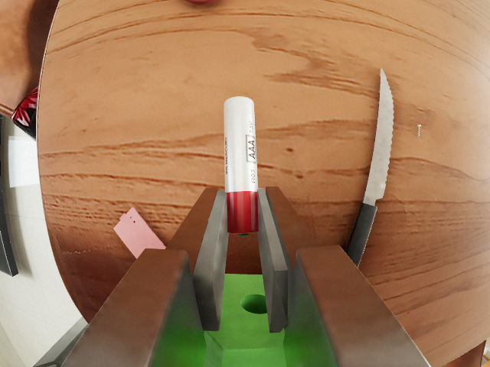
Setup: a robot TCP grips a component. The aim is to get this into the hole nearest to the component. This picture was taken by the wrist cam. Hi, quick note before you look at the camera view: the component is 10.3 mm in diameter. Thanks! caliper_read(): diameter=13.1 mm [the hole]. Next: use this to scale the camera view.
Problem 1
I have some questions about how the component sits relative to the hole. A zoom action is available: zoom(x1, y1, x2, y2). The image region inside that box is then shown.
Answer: zoom(120, 117, 370, 367)
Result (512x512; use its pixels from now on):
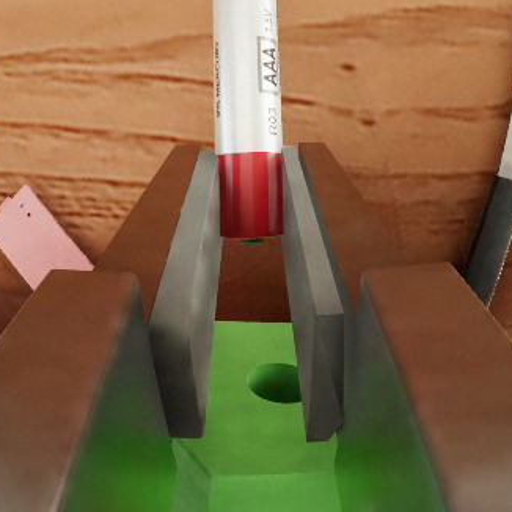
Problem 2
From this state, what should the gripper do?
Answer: Tilt the component's tail end 8° right and 13° toward the camera, pivoting on its leading end. Shift the component 7.8 mm right and 5.7 mm away from the camera. Then slide it straight in.
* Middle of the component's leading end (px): [251, 243]
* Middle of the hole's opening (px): [282, 382]
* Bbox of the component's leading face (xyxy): [217, 239, 285, 246]
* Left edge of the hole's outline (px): [246, 378]
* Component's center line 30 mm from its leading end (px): [245, 51]
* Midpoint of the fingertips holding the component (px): [250, 190]
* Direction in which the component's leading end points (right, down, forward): [0.03, 0.99, -0.13]
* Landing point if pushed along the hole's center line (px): [236, 395]
